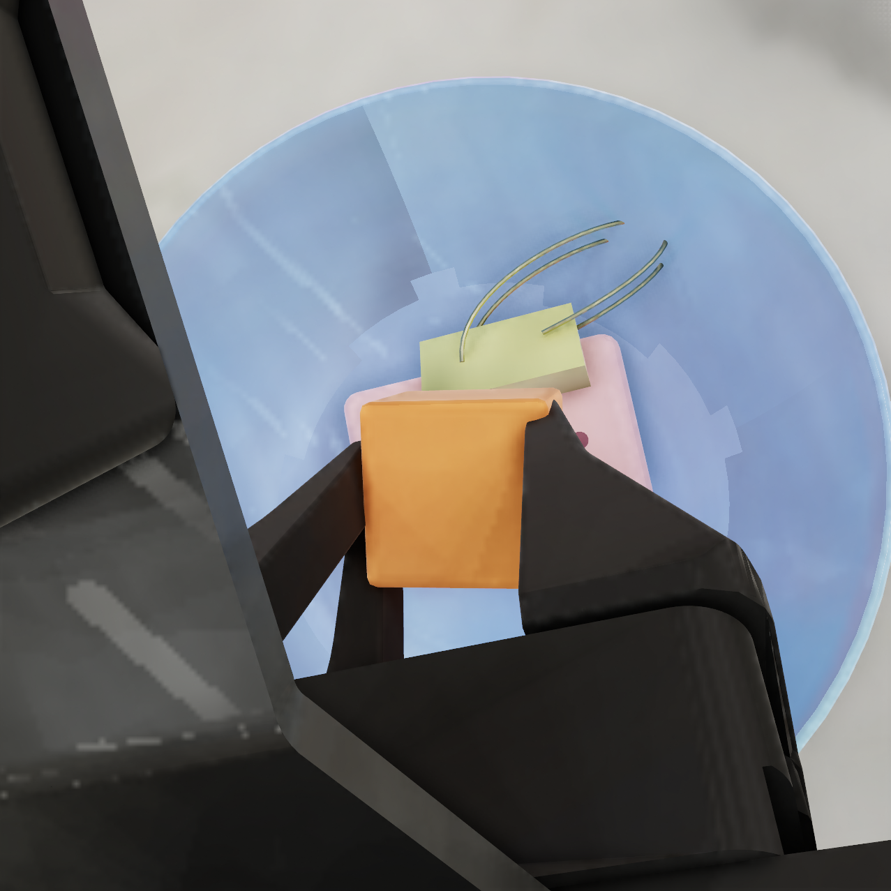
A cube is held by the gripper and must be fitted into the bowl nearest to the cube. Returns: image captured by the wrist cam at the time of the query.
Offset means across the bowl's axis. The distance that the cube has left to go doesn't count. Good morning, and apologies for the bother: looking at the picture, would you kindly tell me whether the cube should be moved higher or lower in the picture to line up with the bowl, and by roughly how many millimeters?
Higher, by 2.9 mm
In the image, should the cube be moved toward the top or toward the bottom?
Top
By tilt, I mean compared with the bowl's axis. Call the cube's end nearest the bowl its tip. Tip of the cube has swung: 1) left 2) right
2
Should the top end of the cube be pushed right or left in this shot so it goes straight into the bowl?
Right.
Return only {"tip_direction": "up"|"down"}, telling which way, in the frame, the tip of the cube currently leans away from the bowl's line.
{"tip_direction": "up"}
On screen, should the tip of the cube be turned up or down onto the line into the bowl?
down
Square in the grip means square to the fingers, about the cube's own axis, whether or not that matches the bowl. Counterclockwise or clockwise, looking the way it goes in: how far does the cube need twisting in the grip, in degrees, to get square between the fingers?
counterclockwise, 12 degrees
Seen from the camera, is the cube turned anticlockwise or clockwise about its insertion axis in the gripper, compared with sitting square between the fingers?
Clockwise
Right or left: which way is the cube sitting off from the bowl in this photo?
right
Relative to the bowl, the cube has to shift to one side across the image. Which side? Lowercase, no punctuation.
left
